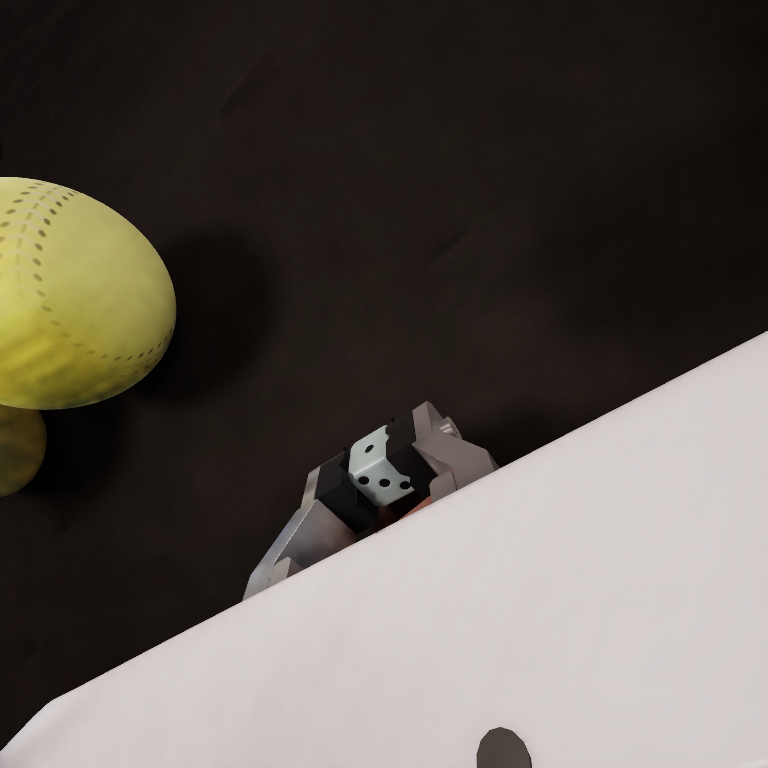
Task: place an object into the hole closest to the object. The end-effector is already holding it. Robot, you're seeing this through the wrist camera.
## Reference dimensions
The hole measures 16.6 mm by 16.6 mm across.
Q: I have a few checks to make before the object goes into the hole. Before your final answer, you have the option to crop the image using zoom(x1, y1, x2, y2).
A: zoom(350, 410, 480, 540)
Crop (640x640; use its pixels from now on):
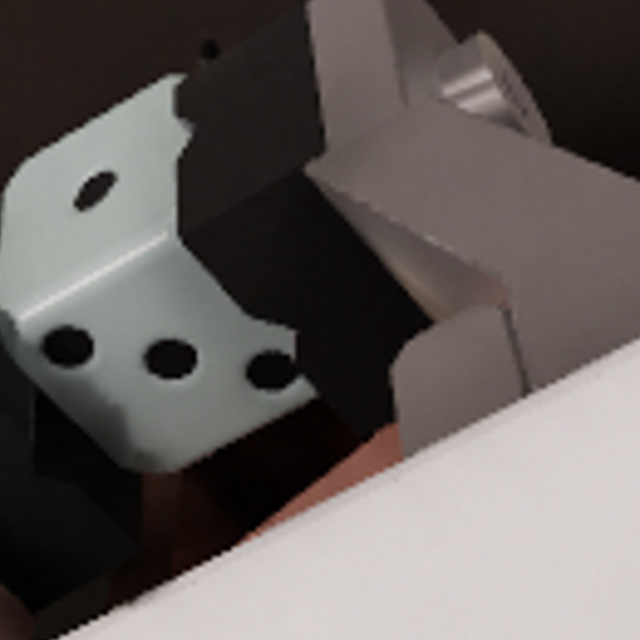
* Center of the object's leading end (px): x=243, y=350
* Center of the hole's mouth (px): x=275, y=445
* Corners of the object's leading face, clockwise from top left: x=142, y=320, x=338, y=211, x=361, y=385, x=141, y=500
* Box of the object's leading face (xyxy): [141, 211, 361, 500]
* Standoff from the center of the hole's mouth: 6 mm
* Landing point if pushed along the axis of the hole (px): x=304, y=416
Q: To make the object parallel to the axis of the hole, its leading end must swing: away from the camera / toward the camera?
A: Toward
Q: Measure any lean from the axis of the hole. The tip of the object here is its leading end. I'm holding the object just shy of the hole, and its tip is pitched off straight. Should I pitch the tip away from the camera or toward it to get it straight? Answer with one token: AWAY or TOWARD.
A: TOWARD
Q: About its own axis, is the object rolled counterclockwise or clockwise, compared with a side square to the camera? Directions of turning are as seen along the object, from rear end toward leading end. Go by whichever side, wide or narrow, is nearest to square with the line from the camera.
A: Clockwise
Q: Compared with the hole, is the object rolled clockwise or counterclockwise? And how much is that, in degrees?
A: Clockwise, 8.8 degrees
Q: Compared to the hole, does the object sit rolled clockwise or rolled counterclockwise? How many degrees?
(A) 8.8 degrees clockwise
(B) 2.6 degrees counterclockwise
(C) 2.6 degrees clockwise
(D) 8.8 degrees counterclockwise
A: A
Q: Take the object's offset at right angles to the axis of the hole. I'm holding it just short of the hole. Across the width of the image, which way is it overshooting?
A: To the right.
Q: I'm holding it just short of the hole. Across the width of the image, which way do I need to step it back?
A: To the left.
